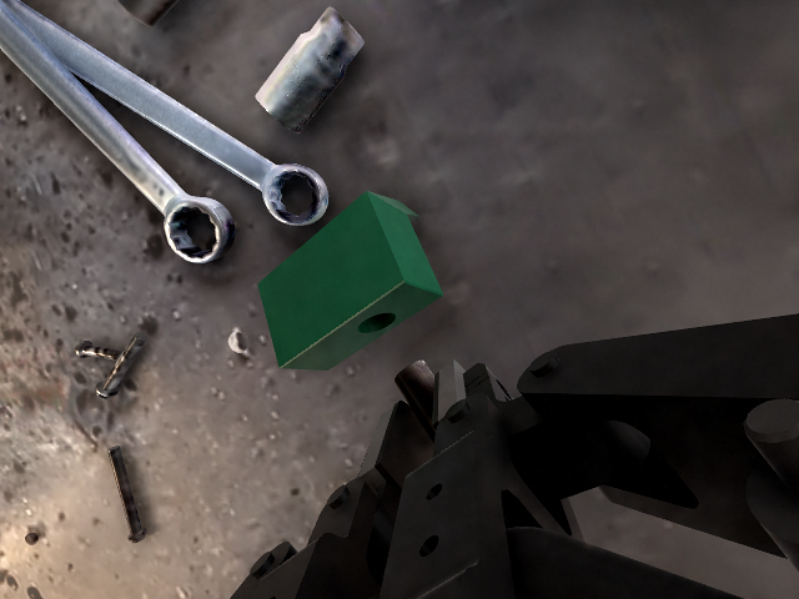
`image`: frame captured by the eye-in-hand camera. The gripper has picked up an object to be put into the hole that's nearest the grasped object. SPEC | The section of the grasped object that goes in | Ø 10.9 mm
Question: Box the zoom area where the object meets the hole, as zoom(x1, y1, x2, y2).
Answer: zoom(290, 260, 490, 460)
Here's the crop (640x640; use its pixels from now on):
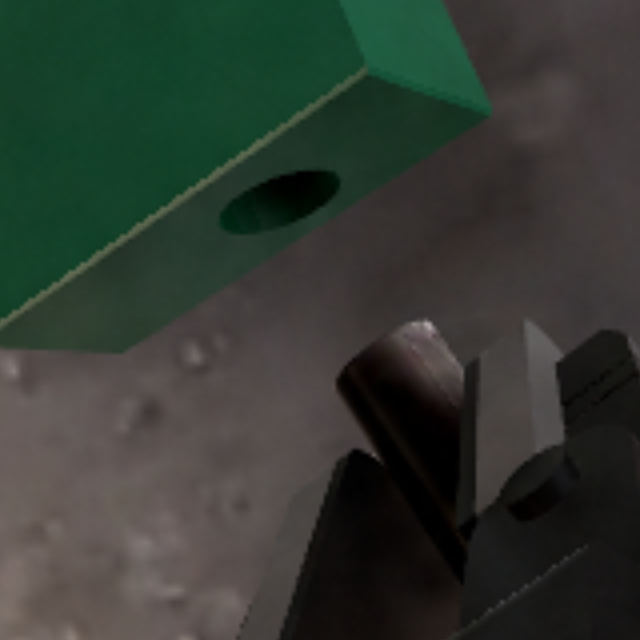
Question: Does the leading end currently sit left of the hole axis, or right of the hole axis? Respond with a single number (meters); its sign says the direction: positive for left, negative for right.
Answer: -0.004
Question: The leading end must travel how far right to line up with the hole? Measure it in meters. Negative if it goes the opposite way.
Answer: -0.004
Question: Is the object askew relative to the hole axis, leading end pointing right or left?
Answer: Left
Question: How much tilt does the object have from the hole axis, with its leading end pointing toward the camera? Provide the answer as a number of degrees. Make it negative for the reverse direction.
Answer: -2
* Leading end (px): (382, 355)
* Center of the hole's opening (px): (279, 202)
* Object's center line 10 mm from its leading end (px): (441, 443)
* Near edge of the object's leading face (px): (375, 338)
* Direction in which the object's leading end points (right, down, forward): [-0.53, -0.73, 0.43]
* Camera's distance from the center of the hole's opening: 14.1 cm
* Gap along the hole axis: 0.018 m
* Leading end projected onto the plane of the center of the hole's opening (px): (317, 189)
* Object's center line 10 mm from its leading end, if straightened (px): (421, 455)
